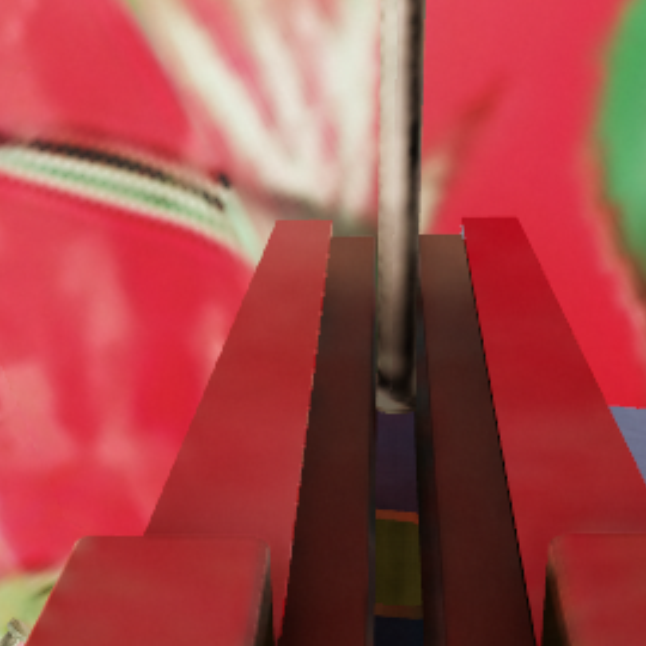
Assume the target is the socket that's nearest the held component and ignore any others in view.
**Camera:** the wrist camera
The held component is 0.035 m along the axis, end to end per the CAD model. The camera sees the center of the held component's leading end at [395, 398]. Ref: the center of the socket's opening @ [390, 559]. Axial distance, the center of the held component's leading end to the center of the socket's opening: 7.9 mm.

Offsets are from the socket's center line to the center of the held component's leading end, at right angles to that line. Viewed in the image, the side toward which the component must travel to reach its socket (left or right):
Right
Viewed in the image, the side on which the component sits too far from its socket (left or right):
Left
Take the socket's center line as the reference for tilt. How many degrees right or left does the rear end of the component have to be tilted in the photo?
4.3° right.
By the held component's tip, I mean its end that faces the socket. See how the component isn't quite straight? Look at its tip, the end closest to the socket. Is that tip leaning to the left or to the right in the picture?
Right
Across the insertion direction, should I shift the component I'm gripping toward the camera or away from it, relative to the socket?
I should shift it toward the camera.
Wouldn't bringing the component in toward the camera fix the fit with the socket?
Yes
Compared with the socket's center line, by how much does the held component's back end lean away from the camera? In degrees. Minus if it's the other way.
-6.5
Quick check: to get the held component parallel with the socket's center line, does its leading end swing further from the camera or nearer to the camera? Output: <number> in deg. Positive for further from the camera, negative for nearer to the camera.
-6.5
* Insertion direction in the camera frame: [-0.06, 0.89, 0.45]
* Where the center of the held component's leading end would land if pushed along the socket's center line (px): [385, 495]
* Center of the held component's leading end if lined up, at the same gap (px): [402, 455]
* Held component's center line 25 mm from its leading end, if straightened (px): [435, 24]
